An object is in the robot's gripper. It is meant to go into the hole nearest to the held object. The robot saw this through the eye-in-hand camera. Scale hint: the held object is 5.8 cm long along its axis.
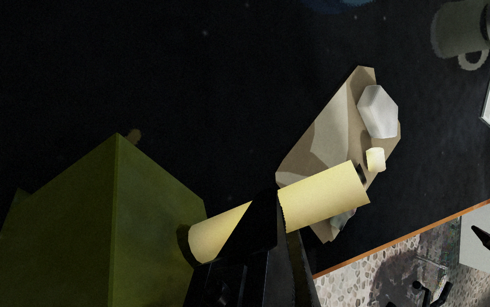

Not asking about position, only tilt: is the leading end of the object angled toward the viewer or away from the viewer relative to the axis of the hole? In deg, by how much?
away, 6°

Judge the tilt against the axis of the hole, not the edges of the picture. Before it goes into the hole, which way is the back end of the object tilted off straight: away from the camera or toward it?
The back end is tilted 6° toward the camera.

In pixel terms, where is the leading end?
[199, 243]

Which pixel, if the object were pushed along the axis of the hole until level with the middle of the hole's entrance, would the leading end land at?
[193, 247]

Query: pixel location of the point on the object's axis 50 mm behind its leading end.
[334, 191]

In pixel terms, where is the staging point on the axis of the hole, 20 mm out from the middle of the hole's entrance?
[240, 218]

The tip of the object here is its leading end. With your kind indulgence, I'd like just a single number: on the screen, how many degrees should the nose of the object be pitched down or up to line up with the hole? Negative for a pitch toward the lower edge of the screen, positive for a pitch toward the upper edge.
-9°

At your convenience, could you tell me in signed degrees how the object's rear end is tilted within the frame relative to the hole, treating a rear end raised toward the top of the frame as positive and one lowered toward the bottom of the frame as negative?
-9°

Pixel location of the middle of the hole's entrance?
[193, 247]

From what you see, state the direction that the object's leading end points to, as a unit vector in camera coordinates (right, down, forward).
[-0.87, 0.41, 0.29]

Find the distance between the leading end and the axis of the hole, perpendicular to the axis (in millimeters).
0 mm
